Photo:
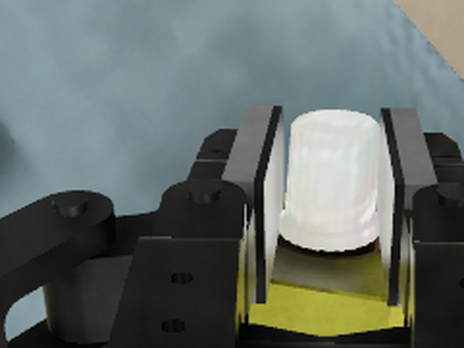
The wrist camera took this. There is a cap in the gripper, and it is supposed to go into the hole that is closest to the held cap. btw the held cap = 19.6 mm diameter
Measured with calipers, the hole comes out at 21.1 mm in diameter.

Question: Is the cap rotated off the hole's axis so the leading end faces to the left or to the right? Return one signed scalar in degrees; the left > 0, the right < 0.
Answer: -5
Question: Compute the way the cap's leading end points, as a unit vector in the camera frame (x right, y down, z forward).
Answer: [-0.02, 0.98, 0.19]
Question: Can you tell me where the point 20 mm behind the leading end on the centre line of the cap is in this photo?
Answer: x=331, y=133
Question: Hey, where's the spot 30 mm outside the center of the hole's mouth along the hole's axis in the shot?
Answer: x=344, y=93
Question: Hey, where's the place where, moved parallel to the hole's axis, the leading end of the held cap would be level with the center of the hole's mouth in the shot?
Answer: x=326, y=250
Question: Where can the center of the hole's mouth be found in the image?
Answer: x=326, y=237
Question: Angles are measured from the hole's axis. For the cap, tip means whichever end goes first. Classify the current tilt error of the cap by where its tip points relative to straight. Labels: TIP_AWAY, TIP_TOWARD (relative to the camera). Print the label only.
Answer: TIP_AWAY
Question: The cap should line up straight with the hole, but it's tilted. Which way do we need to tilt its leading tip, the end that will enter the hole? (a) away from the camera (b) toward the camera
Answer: b
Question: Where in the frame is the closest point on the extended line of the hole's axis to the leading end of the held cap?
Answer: x=328, y=219
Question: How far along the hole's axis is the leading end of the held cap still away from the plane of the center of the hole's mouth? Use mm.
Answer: 3.9 mm
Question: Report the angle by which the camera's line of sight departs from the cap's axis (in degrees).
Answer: 66°
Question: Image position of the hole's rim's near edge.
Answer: x=323, y=256
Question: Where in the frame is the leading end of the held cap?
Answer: x=329, y=231
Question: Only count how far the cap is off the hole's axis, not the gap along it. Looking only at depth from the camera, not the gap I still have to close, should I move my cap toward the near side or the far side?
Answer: Toward the far side.
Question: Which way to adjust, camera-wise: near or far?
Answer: Far.
